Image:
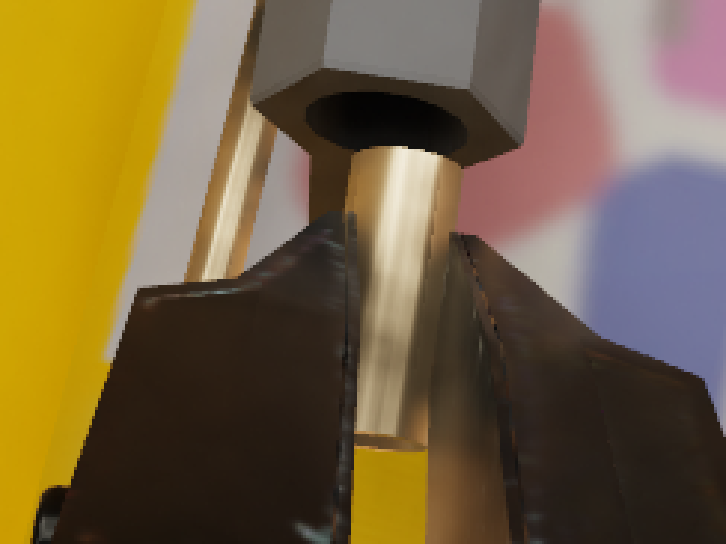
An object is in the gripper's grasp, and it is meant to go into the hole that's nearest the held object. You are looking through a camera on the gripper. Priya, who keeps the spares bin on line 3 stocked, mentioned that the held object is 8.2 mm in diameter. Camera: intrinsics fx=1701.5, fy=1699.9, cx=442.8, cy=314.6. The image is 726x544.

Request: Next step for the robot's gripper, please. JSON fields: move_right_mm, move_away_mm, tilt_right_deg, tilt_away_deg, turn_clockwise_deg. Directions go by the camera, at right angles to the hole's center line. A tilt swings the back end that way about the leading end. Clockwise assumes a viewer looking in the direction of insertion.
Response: {"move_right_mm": -1.9, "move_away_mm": 0.2, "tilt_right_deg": 0, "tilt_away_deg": -3, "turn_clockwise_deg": 0}
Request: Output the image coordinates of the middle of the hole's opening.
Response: (386, 126)
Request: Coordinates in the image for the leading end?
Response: (407, 166)
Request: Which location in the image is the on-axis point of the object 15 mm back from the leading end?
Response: (380, 363)
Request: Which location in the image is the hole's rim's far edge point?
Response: (383, 157)
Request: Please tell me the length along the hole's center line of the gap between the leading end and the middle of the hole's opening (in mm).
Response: 3
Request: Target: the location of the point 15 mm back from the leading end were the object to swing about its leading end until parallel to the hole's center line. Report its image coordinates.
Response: (381, 360)
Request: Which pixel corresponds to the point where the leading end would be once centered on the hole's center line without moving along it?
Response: (381, 163)
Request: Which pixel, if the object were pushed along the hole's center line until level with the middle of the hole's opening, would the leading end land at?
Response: (412, 129)
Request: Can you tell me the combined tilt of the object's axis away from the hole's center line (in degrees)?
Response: 3
